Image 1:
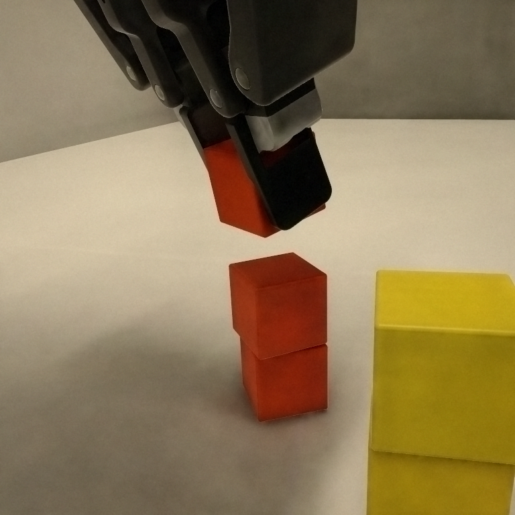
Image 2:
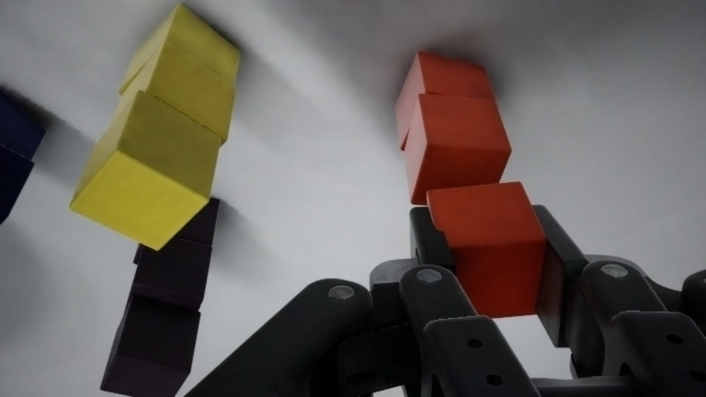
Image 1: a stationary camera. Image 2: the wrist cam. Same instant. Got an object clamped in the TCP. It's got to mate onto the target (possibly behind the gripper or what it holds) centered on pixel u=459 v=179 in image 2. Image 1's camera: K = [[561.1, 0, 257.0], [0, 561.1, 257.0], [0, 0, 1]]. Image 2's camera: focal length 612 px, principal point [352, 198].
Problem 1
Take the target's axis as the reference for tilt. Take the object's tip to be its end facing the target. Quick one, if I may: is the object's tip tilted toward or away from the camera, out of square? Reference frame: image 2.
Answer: Away
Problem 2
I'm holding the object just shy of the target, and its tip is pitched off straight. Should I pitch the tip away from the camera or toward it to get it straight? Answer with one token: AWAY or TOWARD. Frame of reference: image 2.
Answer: TOWARD
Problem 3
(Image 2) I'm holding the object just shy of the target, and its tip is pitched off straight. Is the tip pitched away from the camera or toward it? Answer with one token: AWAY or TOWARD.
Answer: AWAY
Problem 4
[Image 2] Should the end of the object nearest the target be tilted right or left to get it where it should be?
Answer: right
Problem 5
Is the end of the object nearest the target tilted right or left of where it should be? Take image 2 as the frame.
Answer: left
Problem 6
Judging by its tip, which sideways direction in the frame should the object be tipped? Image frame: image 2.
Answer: Right
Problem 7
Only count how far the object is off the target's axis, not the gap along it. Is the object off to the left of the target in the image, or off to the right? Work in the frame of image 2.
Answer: It's off to the right.
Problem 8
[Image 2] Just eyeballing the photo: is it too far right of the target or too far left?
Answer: It's too far right.
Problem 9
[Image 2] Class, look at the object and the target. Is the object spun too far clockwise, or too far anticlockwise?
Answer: anticlockwise
